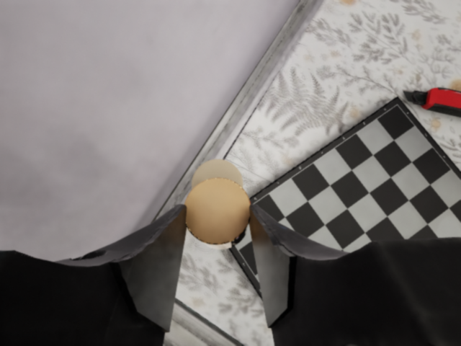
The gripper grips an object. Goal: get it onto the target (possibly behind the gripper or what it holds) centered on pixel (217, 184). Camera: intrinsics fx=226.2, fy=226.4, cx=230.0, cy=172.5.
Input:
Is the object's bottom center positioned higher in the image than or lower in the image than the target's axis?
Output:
lower
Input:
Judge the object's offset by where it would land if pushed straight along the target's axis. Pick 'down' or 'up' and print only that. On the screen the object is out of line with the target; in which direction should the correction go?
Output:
up
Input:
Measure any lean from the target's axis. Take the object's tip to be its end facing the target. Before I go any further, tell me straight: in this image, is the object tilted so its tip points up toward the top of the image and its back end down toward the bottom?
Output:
No
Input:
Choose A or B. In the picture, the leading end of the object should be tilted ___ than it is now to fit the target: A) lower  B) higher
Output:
B
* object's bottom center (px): [221, 220]
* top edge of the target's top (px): [217, 158]
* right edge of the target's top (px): [243, 184]
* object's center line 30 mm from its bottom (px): [217, 211]
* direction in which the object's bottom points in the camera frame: [0.04, 0.39, 0.92]
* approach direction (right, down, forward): [0.00, 0.15, 0.99]
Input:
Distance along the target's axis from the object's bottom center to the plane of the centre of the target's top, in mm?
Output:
Unclear when looking along the axis: about 2 to 22 mm. A look from the side would help.
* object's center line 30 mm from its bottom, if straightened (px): [219, 223]
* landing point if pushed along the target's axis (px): [221, 219]
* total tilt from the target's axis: 15°
